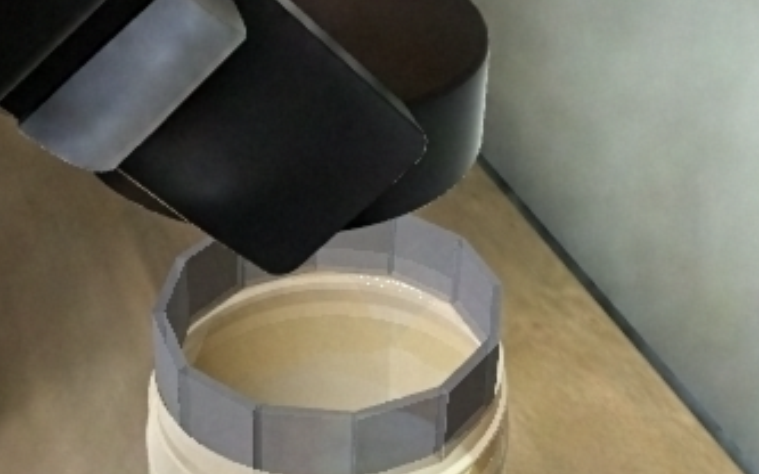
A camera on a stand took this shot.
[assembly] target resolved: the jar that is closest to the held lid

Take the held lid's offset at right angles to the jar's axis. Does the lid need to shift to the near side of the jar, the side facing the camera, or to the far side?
near
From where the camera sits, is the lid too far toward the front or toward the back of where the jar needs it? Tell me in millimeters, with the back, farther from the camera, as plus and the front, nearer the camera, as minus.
+10.4 mm
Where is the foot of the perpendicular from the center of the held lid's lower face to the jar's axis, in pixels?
(335, 164)
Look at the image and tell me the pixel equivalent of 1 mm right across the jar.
8.2
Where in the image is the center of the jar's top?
(332, 297)
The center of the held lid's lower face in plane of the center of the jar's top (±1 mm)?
No
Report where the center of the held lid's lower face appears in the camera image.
(283, 119)
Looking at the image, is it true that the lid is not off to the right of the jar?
Yes
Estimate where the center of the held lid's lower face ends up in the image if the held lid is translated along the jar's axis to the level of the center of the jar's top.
(283, 248)
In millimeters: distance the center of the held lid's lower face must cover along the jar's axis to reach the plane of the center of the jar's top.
19.3 mm
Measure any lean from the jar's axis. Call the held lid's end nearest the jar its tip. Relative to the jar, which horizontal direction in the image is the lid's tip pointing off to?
Left
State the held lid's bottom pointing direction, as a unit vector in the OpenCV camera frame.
[-0.11, 0.88, 0.47]
